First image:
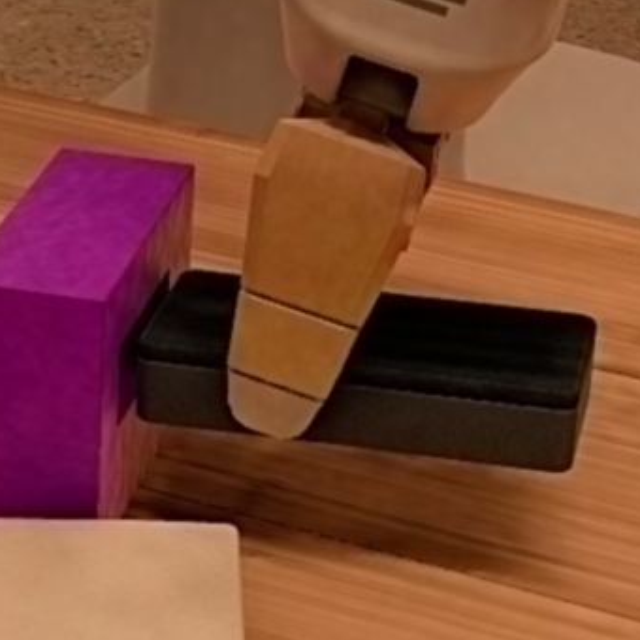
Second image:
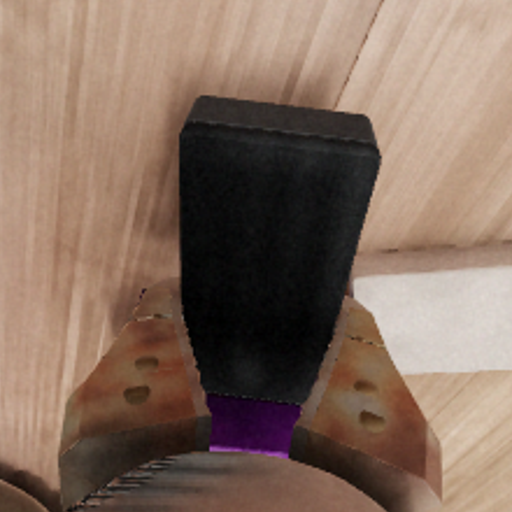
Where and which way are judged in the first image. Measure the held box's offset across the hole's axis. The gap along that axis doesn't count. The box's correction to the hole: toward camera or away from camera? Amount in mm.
Away from camera, 3.5 mm.
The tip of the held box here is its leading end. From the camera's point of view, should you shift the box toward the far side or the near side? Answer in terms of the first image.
The far side
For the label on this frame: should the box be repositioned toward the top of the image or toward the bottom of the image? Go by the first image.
Bottom
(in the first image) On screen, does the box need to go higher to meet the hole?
No
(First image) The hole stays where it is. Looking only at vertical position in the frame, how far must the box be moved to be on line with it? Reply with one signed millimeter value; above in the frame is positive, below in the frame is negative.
-1.8 mm
